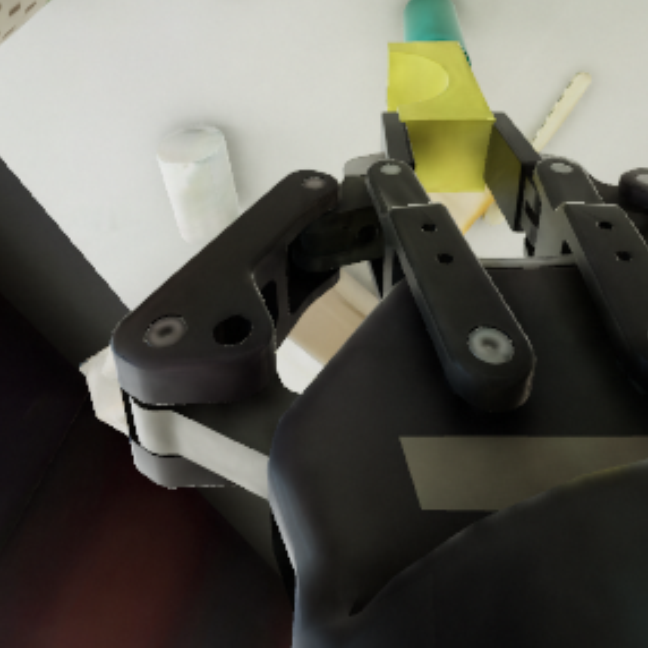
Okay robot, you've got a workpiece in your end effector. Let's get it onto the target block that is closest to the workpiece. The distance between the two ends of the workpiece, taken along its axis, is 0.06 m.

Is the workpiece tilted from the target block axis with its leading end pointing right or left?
Left
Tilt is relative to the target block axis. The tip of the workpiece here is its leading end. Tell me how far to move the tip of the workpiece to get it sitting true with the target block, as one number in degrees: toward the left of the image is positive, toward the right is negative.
-4.0°
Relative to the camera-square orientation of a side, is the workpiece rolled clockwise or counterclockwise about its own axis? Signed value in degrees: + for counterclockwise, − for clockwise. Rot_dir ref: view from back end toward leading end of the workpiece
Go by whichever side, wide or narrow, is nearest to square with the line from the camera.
-16.8
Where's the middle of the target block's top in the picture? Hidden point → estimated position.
x=437, y=70
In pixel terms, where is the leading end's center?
x=421, y=73
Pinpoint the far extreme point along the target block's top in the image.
x=441, y=98
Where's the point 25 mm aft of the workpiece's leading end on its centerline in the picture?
x=429, y=102
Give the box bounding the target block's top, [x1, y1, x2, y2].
[404, 39, 471, 98]
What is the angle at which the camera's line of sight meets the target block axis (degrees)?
28.5 deg
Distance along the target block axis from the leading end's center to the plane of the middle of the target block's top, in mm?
2.3 mm
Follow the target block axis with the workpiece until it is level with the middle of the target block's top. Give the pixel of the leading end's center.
x=420, y=70
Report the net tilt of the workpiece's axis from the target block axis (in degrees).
4.1 deg
